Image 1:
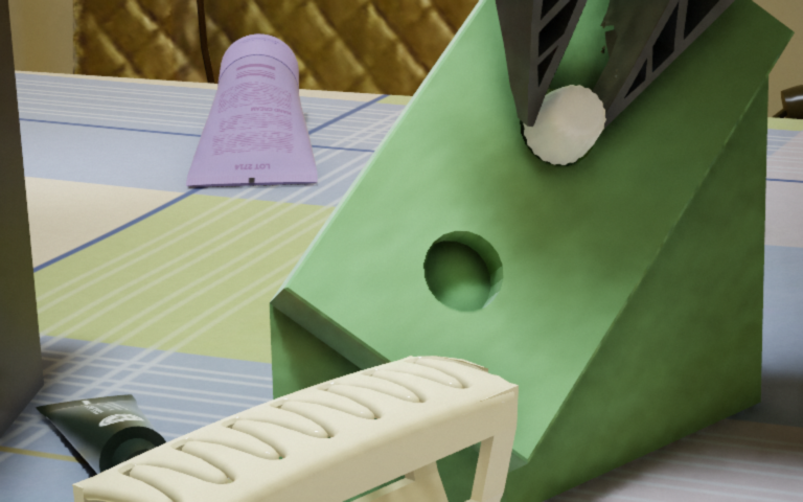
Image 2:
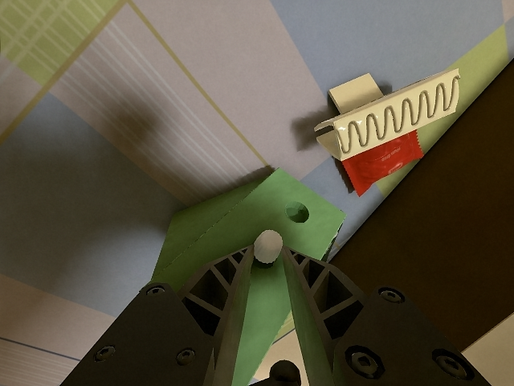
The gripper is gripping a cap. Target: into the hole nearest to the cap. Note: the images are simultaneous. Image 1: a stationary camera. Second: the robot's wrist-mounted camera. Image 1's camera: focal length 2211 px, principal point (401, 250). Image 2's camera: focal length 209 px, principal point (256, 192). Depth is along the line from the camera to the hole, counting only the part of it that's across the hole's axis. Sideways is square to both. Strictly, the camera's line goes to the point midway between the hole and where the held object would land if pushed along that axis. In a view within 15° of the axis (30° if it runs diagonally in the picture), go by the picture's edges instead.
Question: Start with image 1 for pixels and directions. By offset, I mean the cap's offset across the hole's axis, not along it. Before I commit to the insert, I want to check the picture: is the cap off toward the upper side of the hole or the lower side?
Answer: It's off toward the lower side in the picture.
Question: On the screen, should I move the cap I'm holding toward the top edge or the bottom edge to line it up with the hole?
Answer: top
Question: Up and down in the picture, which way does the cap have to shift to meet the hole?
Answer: Up
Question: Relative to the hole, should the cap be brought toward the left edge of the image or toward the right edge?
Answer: It should be brought toward the right edge.
